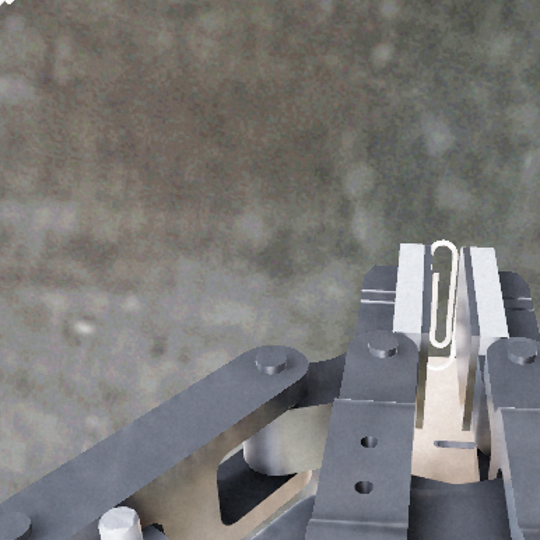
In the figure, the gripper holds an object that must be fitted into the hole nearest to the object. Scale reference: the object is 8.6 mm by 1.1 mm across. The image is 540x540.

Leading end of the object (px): (435, 370)
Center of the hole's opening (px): (459, 444)
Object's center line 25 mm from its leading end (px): (445, 259)
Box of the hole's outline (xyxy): [436, 440, 483, 449]
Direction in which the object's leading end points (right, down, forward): [-0.08, 0.97, 0.22]
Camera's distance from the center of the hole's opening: 19.3 cm
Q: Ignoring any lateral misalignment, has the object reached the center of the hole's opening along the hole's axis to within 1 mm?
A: No
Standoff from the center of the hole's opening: 13 mm
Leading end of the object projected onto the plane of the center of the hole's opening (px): (431, 422)
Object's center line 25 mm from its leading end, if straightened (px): (443, 263)
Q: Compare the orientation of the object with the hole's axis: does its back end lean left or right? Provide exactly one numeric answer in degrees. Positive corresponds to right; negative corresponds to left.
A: +0.6
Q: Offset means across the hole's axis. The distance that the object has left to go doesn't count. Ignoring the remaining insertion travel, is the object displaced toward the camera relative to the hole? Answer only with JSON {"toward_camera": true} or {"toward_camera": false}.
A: {"toward_camera": false}
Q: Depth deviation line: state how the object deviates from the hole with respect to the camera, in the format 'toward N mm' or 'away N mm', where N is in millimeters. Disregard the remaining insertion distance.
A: away 9 mm
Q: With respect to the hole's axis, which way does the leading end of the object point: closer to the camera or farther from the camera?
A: Closer
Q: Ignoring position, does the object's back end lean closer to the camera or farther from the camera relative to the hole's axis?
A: Farther
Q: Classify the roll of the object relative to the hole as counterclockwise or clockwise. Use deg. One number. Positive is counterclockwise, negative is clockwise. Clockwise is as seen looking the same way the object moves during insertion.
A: +1.9
